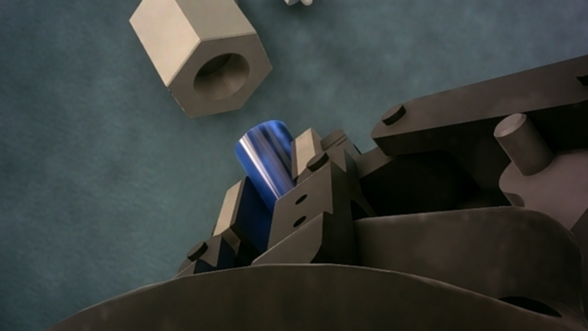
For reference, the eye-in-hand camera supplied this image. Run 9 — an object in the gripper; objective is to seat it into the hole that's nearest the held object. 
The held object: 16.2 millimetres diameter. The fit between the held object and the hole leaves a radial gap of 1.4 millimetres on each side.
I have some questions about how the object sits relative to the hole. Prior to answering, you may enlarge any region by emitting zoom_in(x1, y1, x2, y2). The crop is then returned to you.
zoom_in(70, 0, 300, 230)
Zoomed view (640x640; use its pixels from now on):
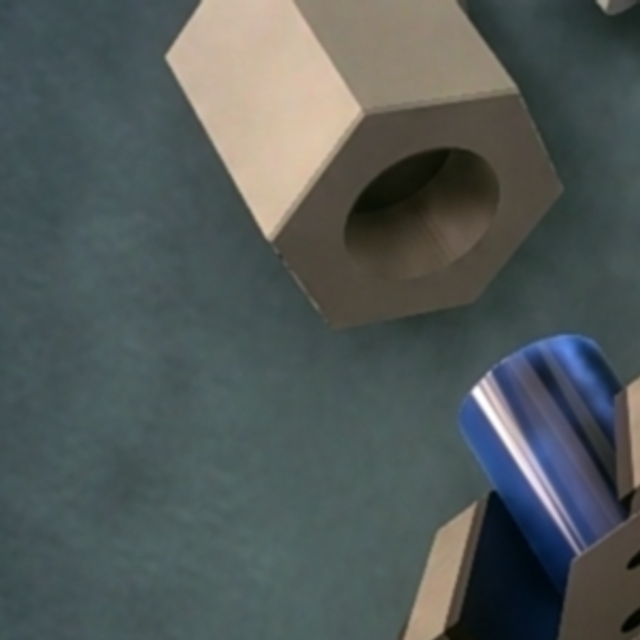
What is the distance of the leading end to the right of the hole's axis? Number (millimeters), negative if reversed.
0
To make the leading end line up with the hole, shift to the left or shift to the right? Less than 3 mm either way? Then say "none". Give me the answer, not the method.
none
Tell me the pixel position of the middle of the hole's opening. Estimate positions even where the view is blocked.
[423, 215]
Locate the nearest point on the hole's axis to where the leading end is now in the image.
[547, 411]
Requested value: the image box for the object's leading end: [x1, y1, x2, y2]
[457, 333, 600, 441]
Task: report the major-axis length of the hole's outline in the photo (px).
170
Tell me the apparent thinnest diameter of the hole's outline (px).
114
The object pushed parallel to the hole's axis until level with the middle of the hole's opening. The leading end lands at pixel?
[404, 190]
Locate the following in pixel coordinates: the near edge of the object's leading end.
[508, 354]
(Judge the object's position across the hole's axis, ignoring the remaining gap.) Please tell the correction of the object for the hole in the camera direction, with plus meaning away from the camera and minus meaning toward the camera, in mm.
+5 mm
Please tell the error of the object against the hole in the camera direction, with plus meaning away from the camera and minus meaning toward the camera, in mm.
-5 mm
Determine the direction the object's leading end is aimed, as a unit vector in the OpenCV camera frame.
[-0.49, -0.76, 0.42]
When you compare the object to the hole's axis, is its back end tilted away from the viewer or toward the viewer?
Away
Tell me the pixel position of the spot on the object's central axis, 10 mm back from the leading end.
[576, 464]
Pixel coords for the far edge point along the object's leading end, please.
[549, 420]
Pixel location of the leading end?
[529, 388]
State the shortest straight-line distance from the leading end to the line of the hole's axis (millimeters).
5
